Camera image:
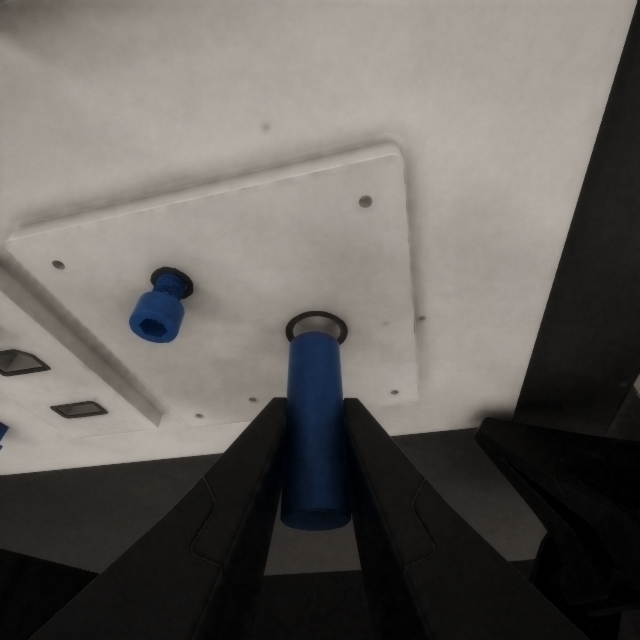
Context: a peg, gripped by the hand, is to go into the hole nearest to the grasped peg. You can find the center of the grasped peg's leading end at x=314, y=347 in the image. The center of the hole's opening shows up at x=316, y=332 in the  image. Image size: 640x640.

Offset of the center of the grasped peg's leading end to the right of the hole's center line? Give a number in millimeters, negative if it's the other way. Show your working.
Leading end at x=314, y=347, hole at x=316, y=332
Gap along the axis ≈ 10.9 mm
Pushed straight in, it lands at x=314, y=322
Its miss has a component of 1.9 px to the left
Scale that way ≈ 2.9 px/mm
Offset = 1.9 / 2.9 = 0.7 mm
=> -0.7

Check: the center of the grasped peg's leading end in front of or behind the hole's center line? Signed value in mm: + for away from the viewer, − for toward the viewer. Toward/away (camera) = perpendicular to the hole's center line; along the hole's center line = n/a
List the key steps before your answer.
Leading end at x=314, y=347, hole at x=316, y=332
Gap along the axis ≈ 10.9 mm
Pushed straight in, it lands at x=314, y=322
Its miss has a component of 10.6 px toward the viewer
Scale that way ≈ 1.95 px/mm
Offset = 10.6 / 1.95 = 5.4 mm
=> -5.4

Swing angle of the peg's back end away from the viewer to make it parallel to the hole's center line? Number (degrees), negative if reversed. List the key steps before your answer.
Leading end at x=314, y=347
50 mm back along its center line: x=313, y=518
If it were straight, that would be at x=311, y=518
The difference has a component of 0.5 px toward the viewer
At about 1.32 px/mm, that's 0.5 / 1.32 = 0.4 mm
Its back end leans asin(0.4 / 50) = 0° that way
=> 0
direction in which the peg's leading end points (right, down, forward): [-0.01, -0.72, 0.69]
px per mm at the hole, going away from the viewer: 1.9
